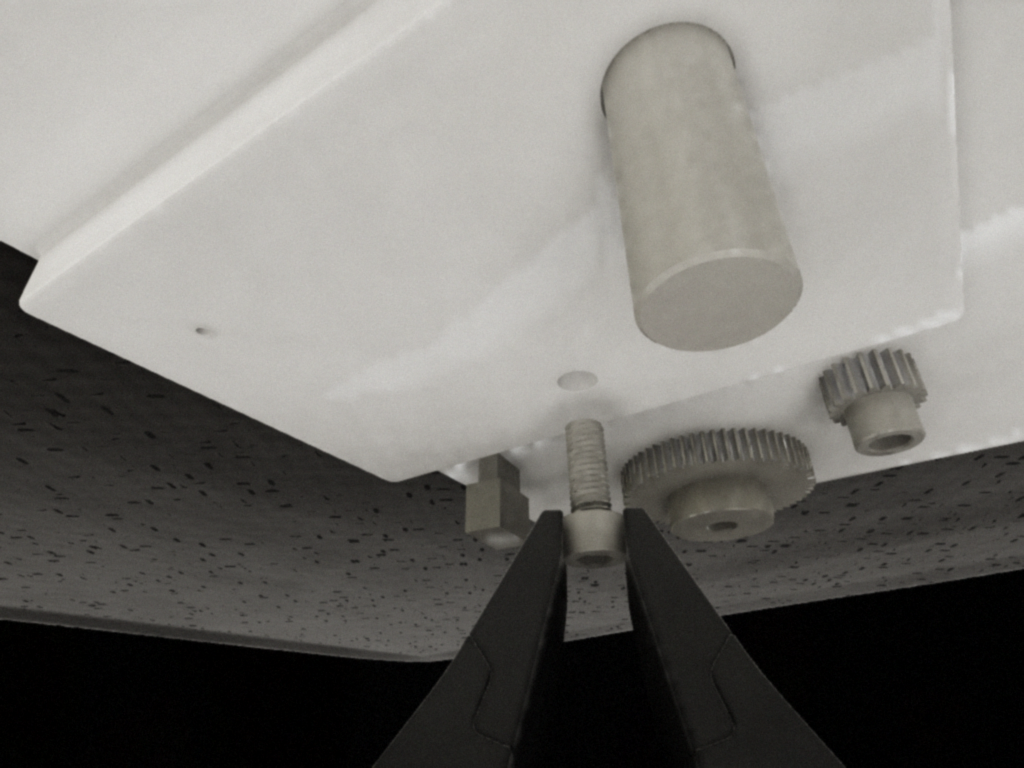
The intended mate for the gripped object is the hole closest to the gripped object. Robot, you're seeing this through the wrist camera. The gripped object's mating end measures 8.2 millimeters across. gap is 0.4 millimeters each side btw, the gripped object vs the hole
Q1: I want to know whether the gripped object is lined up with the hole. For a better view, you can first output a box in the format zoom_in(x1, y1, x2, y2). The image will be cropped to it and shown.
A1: zoom_in(450, 320, 720, 590)
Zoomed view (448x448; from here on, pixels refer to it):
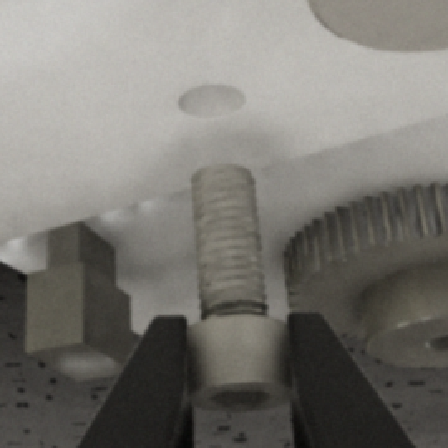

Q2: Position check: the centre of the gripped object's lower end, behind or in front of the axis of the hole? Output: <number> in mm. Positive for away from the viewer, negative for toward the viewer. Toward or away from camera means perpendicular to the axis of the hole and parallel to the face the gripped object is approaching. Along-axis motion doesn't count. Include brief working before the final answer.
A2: Leading end at (222, 178), hole at (211, 103)
Gap along the axis ≈ 12.6 mm
Pushed straight in, it lands at (215, 95)
Its miss has a component of 7.5 px toward the viewer
Scale that way ≈ 3.8 px/mm
Offset = 7.5 / 3.8 = 2.0 mm
Final answer: -2.0
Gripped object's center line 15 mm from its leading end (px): (232, 288)
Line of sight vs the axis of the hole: 59°
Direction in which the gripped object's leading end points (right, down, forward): [-0.02, -0.86, 0.51]
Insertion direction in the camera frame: [-0.01, -0.86, 0.52]
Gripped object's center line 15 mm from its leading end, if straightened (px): (231, 288)
